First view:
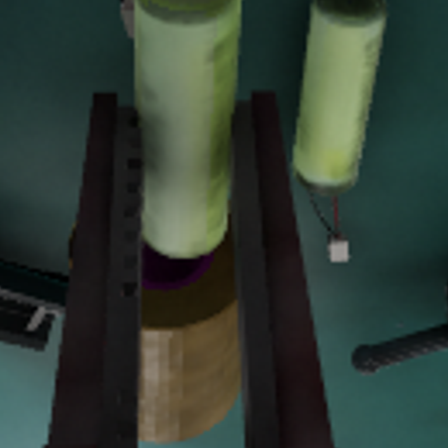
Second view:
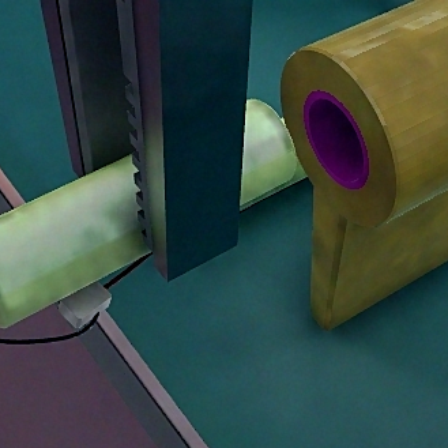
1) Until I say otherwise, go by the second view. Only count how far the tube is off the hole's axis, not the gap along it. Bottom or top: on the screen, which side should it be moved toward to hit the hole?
bottom

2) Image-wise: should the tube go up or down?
Down

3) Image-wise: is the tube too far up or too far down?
Too far up

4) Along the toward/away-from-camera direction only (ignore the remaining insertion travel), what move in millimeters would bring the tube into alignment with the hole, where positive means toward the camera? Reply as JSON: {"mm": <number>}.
{"mm": -1}

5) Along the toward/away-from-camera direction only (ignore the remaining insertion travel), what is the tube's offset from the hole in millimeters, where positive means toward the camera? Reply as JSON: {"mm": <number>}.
{"mm": 1}
